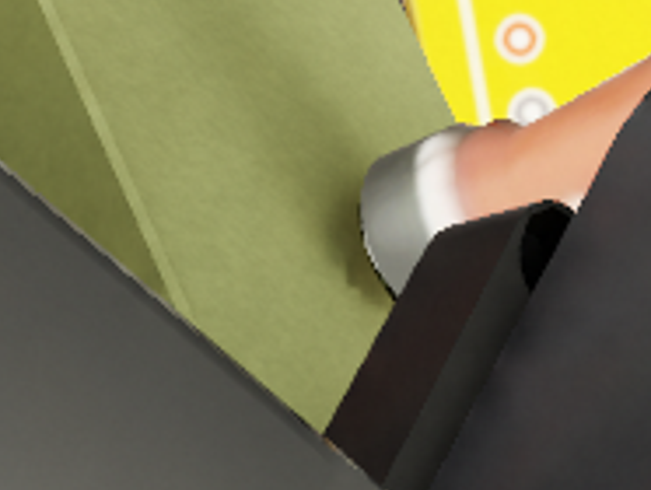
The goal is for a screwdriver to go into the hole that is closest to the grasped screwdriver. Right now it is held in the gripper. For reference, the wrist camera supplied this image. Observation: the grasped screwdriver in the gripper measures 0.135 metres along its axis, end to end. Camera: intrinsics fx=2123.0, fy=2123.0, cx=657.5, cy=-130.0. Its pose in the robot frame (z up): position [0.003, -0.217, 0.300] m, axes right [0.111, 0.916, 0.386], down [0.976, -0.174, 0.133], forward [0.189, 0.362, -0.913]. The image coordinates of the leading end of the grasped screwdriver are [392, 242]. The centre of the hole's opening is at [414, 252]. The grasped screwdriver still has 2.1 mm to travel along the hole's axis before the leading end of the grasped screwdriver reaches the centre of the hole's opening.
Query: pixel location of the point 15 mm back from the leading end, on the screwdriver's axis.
[525, 188]
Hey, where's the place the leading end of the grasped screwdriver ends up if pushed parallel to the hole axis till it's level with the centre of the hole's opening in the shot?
[374, 252]
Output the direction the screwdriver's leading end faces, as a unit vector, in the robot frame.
[0.36, -0.67, -0.65]
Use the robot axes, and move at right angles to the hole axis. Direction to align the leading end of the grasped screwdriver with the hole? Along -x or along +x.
+x
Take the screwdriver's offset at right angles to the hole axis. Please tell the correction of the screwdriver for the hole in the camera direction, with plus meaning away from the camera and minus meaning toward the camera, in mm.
+6.3 mm
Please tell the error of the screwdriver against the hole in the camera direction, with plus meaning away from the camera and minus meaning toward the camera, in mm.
-6.3 mm
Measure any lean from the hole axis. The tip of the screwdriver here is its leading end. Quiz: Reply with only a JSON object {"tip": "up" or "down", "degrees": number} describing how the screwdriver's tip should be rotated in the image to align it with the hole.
{"tip": "down", "degrees": 6}
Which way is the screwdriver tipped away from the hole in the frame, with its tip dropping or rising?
rising
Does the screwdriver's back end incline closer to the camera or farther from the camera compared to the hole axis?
closer
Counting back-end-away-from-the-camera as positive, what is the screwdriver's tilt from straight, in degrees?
-5 degrees
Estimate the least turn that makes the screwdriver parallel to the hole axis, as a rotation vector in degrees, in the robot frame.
[-5, -5, 2]
